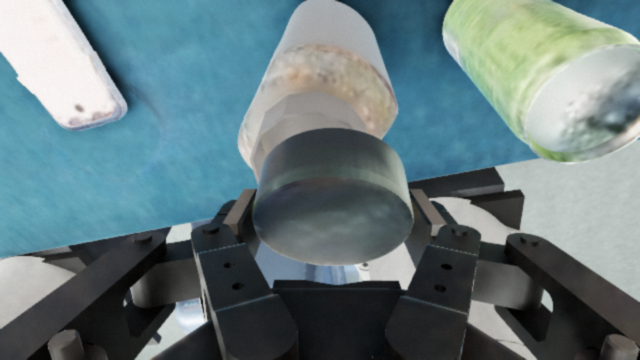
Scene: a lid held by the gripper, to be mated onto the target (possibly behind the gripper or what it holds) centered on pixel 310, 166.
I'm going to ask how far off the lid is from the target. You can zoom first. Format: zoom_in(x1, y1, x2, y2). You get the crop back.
zoom_in(230, 50, 490, 310)
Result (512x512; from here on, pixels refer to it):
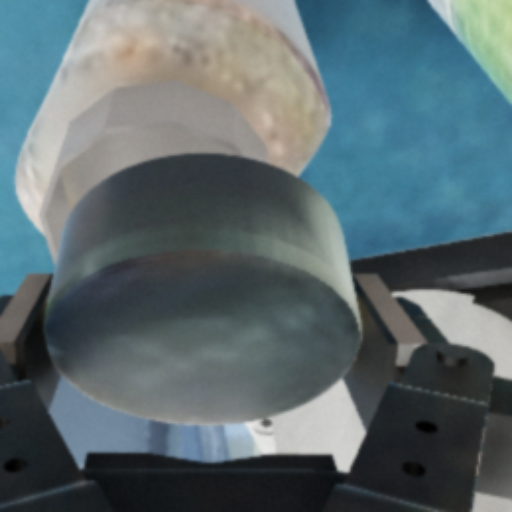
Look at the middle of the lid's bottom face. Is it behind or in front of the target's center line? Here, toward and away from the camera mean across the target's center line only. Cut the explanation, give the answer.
in front
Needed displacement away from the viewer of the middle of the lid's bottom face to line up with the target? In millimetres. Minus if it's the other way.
1.0
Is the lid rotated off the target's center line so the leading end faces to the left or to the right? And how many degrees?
1° left
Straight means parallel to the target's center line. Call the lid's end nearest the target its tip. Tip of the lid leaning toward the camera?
Yes
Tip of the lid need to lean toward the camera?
No
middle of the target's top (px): [158, 229]
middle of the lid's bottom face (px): [201, 259]
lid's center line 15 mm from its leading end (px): [202, 315]
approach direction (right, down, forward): [0.03, -0.60, 0.80]
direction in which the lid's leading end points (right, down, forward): [0.02, -0.76, 0.65]
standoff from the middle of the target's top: 11.8 mm
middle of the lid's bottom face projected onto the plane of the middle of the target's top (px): [202, 227]
